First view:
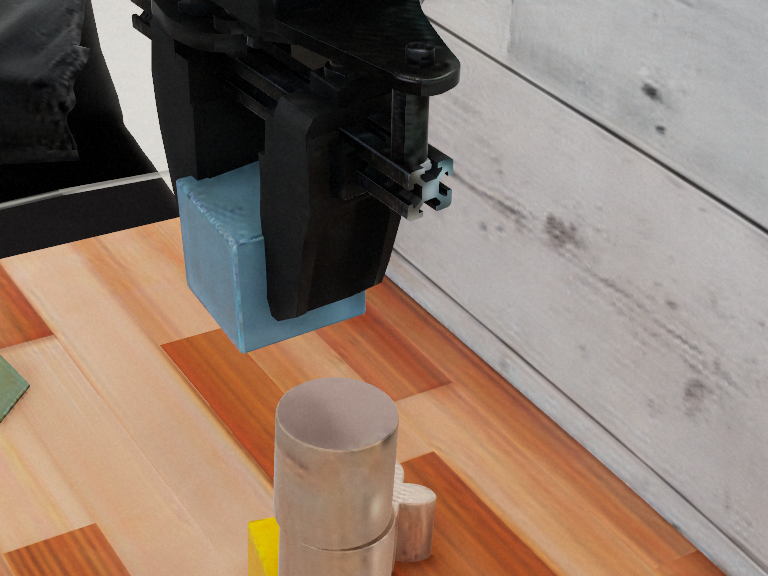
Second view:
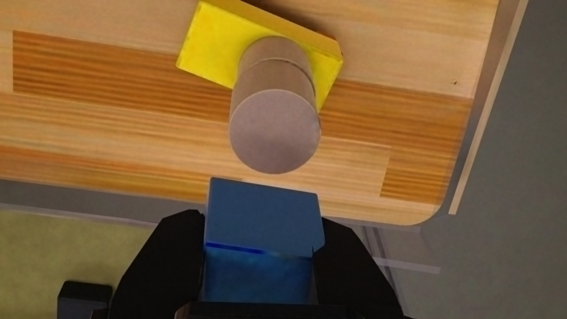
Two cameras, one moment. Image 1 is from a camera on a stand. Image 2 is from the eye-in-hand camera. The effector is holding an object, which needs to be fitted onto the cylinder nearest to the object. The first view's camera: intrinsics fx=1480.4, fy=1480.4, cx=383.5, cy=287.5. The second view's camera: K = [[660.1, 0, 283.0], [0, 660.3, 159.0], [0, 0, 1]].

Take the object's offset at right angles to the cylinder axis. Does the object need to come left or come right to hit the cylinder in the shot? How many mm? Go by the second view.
Right, 6.8 mm
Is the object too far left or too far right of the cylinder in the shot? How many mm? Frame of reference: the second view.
Left, 6.8 mm
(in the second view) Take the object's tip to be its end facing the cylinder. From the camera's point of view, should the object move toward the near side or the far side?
Toward the near side.
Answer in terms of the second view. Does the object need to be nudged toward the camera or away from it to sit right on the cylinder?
Toward it
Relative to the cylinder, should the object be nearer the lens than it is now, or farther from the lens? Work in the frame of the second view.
Nearer
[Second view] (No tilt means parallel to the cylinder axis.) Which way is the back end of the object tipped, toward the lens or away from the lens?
Away from the lens
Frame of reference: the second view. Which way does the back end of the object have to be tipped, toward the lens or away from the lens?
Toward the lens
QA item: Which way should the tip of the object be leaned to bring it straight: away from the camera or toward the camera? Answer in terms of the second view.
The tip should be leaned 5° away from the camera.
